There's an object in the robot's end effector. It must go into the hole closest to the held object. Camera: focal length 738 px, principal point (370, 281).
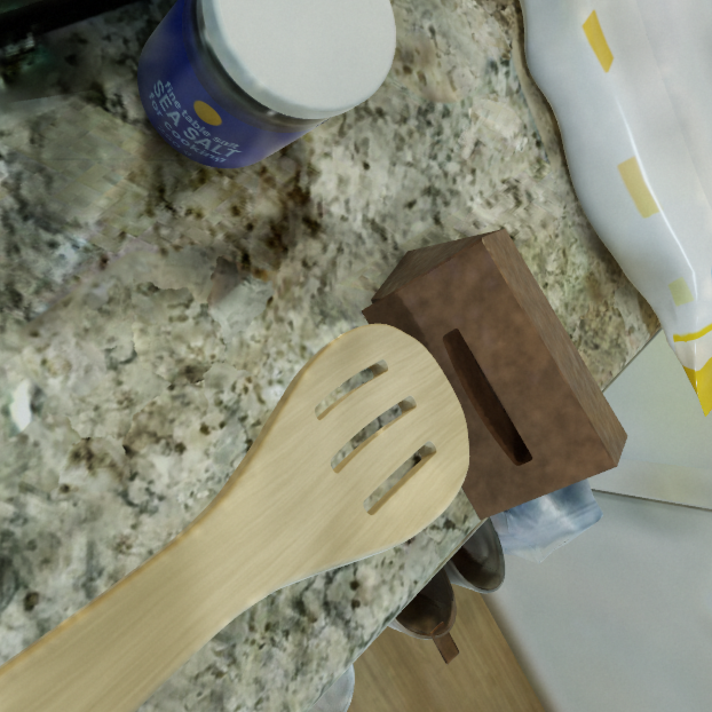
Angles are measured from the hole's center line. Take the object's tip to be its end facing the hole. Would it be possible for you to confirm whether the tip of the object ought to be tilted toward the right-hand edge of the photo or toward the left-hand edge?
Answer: It ought to be tilted toward the left-hand edge.

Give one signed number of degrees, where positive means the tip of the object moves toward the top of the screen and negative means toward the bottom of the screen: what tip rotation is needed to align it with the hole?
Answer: -2.8

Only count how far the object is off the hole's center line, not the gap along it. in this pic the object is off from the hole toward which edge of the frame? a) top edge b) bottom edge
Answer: a

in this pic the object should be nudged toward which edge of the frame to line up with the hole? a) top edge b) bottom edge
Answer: b
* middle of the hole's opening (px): (483, 398)
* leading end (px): (441, 380)
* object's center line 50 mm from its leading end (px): (372, 439)
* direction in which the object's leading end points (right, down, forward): [0.46, -0.21, 0.86]
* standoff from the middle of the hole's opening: 0.031 m
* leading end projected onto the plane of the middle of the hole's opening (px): (470, 356)
